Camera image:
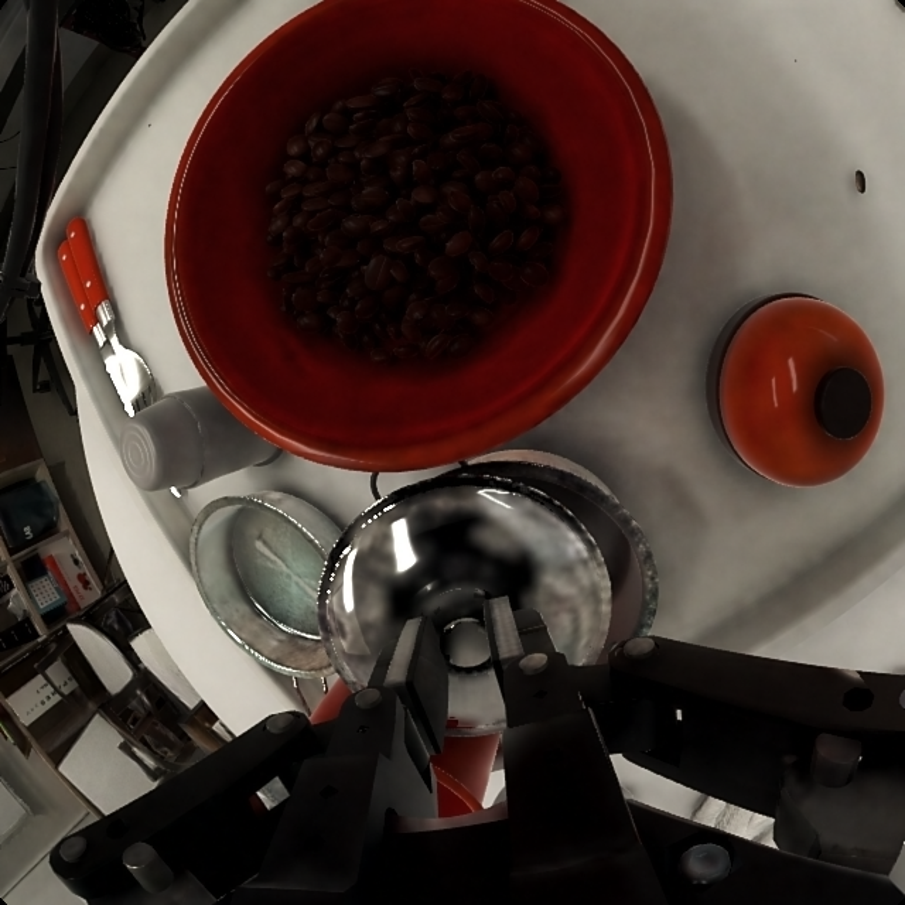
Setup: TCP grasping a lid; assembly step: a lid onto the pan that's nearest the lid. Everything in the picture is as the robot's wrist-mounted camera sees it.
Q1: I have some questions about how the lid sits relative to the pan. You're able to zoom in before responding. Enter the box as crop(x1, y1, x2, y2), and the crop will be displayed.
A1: crop(190, 270, 750, 830)
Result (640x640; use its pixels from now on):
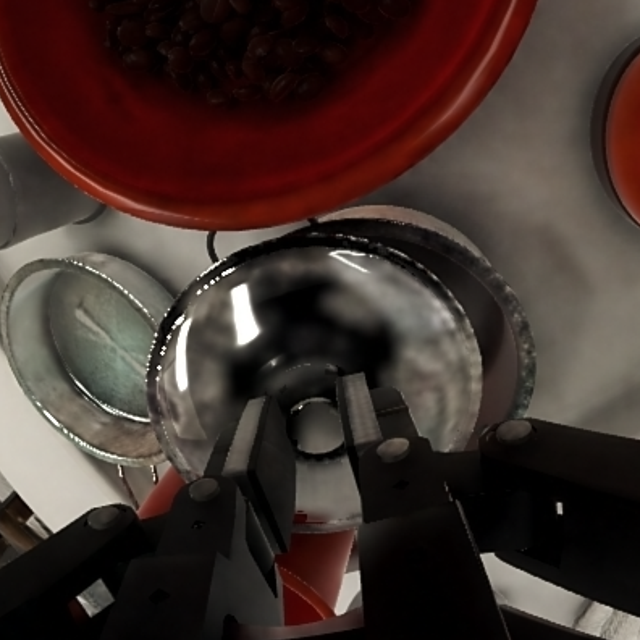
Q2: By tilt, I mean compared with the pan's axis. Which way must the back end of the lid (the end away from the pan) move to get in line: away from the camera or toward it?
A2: Away from the camera
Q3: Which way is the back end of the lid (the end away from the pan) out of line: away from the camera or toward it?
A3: Toward it
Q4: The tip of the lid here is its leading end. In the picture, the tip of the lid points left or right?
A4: left
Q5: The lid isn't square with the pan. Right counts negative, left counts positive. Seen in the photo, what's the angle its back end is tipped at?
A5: -12.6°
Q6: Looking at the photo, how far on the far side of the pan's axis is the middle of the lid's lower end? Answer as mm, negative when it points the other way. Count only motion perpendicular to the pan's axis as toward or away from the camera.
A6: -0.7
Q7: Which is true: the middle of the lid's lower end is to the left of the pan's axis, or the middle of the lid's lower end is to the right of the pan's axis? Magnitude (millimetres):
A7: 11.3 mm left
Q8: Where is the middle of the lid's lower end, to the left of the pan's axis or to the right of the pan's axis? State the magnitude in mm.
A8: 11.3 mm left
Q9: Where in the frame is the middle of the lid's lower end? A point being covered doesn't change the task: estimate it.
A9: [315, 403]
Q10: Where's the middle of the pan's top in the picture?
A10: [366, 380]
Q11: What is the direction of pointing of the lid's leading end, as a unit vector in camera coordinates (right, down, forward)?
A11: [-0.01, -0.08, 1.00]
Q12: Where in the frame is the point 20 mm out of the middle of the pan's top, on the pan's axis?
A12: [355, 422]
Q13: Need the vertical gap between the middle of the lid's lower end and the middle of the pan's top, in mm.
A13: 18.4
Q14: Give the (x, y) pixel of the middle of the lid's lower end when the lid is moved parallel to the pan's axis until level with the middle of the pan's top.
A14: [330, 367]
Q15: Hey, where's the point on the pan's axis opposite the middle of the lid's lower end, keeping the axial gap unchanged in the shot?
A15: [356, 418]
